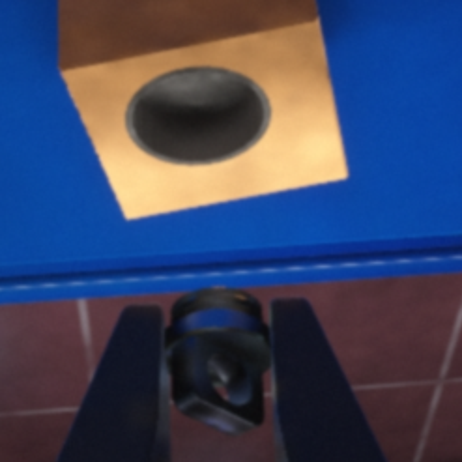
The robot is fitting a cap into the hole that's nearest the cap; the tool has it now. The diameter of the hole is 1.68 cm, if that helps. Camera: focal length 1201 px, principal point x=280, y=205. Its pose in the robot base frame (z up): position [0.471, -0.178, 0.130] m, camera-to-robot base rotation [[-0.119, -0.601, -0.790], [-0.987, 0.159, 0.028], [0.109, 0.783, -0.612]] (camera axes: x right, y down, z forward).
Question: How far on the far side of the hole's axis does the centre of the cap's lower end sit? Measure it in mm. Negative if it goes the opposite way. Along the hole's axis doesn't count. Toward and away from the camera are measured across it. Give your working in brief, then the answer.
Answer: Leading end at x=216, y=310, hole at x=198, y=118
Gap along the axis ≈ 30.6 mm
Pushed straight in, it lands at x=198, y=108
Its miss has a component of 10.2 px toward the camera
Scale that way ≈ 5.34 px/mm
Offset = 10.2 / 5.34 = 1.9 mm
Final answer: -1.9
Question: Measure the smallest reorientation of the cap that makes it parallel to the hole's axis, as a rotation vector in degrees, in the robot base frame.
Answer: [3, 0, 0]
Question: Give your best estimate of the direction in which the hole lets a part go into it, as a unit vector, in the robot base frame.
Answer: [0.00, 0.00, -1.00]
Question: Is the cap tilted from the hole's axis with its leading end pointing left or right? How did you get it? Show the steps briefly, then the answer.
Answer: Leading end at x=216, y=310
10 mm back along its center line: x=218, y=390
If it were straight, that would be at x=224, y=389
The difference has a component of 5.5 px left
At about 9.48 px/mm, that's 5.5 / 9.48 = 0.6 mm
Its back end leans asin(0.6 / 10) = 3° that way, so its leading end points right
Final answer: Right
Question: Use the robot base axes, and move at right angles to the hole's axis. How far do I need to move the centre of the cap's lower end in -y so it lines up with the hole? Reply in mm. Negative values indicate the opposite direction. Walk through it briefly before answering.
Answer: Move right ≈ -0.1 mm, along [-0.11, -0.99, 0.00]
Move away from the camera ≈ 1.9 mm, along [-0.99, 0.11, 0.00]
y: -0.1 × -0.99 + 1.9 × 0.11 = 0.3 mm
Final answer: -0.3
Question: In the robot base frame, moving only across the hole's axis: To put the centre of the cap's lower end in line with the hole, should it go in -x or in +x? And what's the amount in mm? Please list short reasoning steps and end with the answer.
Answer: Move right ≈ -0.1 mm, along [-0.11, -0.99, 0.00]
Move away from the camera ≈ 1.9 mm, along [-0.99, 0.11, 0.00]
x: -0.1 × -0.11 + 1.9 × -0.99 = -1.9 mm
Final answer: 1.9 mm -x
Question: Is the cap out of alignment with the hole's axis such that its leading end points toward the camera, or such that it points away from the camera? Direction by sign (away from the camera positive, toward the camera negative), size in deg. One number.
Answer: 0
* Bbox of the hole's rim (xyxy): [132, 72, 264, 160]
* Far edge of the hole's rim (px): x=202, y=160
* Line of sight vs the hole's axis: 48 degrees
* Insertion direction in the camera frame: [-0.11, -0.78, 0.61]
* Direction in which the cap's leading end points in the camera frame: [-0.05, -0.79, 0.61]
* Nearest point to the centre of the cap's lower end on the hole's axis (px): x=216, y=319
